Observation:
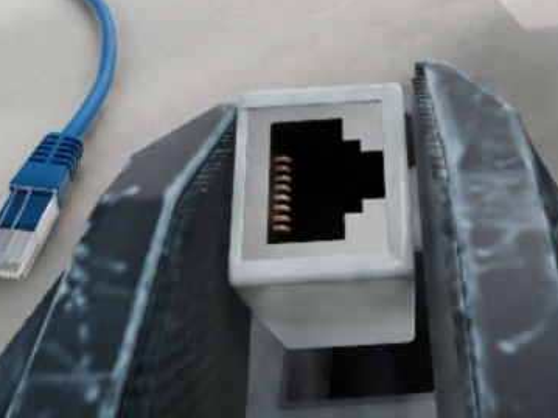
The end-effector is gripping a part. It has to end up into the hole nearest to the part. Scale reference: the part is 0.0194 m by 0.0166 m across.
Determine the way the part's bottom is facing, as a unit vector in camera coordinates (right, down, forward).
[0.04, 0.52, 0.86]
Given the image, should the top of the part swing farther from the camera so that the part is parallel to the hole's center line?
yes
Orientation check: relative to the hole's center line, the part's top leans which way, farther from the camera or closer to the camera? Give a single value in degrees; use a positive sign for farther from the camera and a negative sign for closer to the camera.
-27
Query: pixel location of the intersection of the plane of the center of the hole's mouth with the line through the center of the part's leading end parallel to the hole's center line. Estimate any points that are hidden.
(358, 303)
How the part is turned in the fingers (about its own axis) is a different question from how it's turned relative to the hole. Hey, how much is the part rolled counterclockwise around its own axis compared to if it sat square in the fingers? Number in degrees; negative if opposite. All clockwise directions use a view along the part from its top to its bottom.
0
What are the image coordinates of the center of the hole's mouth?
(364, 320)
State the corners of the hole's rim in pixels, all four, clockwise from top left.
(305, 261), (432, 250), (437, 392), (284, 402)
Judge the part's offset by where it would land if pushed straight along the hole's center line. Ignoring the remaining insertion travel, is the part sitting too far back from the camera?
Yes.
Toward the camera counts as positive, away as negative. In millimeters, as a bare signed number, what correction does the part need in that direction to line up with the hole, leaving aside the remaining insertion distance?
3.0
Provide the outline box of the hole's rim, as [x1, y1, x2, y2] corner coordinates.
[284, 250, 437, 402]
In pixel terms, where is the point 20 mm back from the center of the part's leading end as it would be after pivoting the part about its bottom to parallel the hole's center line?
(316, 159)
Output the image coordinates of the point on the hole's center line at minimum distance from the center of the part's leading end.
(354, 286)
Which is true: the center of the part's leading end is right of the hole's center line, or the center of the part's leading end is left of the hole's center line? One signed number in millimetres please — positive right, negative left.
-0.2
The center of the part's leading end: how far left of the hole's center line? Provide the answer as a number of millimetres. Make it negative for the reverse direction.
+0.2
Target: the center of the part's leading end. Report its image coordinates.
(348, 269)
